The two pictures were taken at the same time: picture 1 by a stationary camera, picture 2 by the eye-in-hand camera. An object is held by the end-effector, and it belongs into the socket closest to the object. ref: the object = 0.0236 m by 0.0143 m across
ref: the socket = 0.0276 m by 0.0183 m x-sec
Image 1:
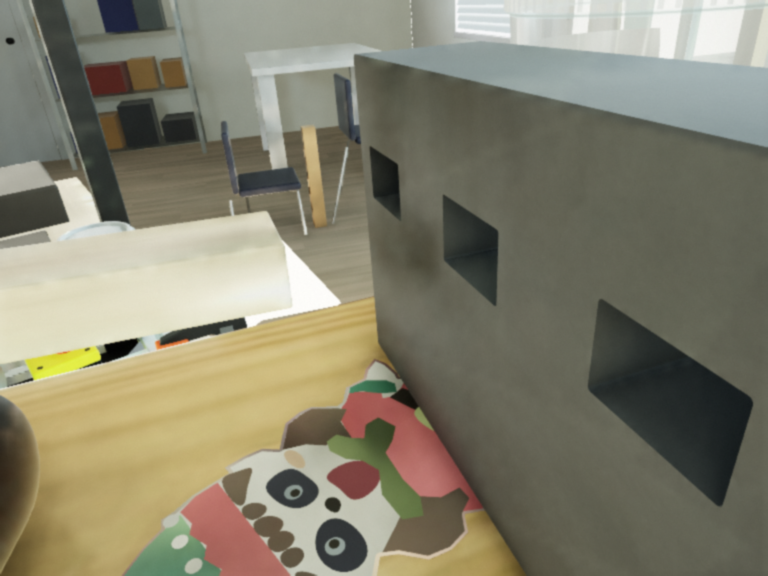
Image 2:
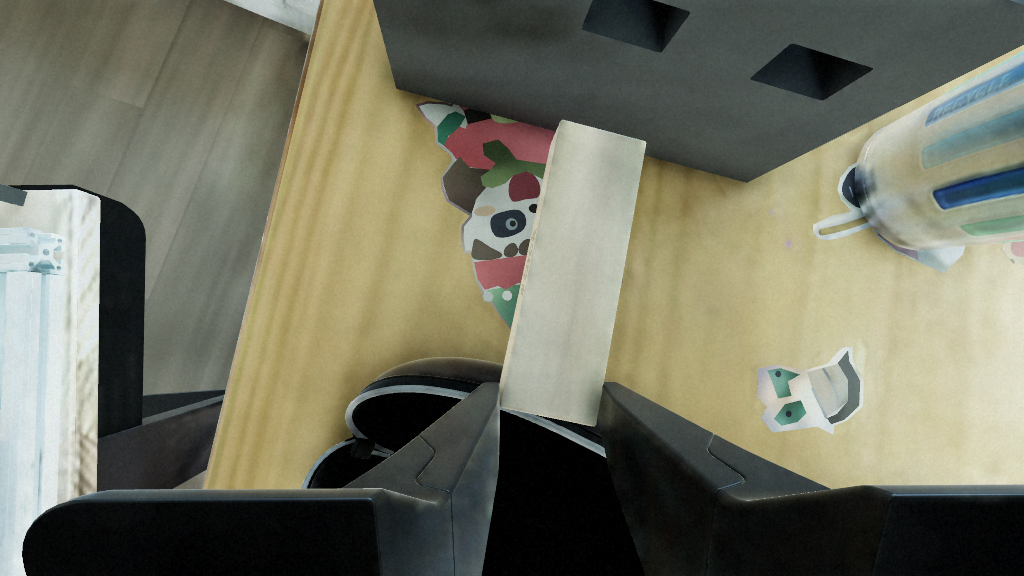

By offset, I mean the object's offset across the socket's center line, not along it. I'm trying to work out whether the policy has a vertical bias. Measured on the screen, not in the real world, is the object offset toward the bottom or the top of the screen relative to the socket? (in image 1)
Top
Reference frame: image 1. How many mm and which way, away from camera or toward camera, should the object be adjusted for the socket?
2.4 mm toward the camera.
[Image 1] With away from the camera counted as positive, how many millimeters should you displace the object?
-2.4 mm
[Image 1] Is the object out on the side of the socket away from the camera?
Yes
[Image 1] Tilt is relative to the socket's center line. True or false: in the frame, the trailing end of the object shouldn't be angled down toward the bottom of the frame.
False
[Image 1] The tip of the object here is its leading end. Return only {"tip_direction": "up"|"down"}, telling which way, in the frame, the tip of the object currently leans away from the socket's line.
{"tip_direction": "down"}
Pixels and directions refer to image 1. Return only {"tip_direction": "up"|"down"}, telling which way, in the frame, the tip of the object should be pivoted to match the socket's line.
{"tip_direction": "up"}
